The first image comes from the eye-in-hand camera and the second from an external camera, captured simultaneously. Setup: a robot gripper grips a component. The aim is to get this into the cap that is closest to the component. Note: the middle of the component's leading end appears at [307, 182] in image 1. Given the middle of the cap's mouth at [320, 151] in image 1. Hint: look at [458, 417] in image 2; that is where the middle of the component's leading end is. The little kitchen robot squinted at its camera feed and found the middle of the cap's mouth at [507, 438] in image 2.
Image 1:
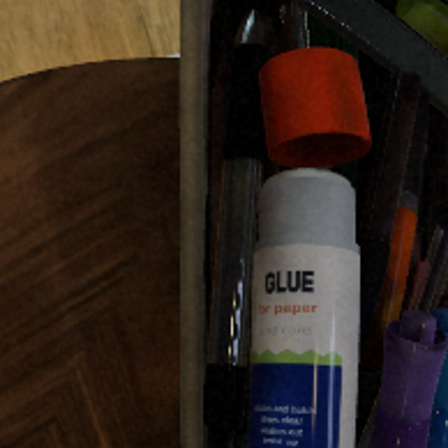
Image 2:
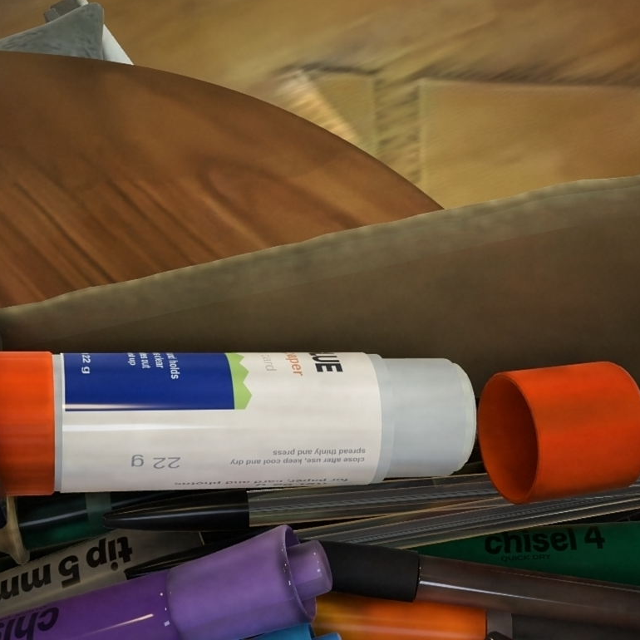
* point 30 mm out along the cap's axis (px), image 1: [336, 259]
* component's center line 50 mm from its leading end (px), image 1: [307, 374]
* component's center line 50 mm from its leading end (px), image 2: [214, 416]
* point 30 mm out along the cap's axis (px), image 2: [370, 455]
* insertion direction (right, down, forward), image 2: [0.94, -0.07, 0.33]
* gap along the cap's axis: 9.6 mm
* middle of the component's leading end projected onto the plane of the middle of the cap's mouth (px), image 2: [500, 412]
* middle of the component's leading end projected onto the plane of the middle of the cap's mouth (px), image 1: [302, 148]
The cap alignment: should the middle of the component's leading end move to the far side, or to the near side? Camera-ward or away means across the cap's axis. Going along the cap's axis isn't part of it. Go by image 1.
far side
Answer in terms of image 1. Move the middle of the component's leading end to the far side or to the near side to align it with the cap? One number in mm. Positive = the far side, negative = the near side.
+3.4
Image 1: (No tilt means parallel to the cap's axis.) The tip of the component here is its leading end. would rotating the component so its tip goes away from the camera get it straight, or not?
no
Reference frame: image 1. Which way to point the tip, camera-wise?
Toward the camera.
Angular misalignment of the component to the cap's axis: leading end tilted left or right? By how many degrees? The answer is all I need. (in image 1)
right, 7°
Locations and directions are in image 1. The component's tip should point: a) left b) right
a
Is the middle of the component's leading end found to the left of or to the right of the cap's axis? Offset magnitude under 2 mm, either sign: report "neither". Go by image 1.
left
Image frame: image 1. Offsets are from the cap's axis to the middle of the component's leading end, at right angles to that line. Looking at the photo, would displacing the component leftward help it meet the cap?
No
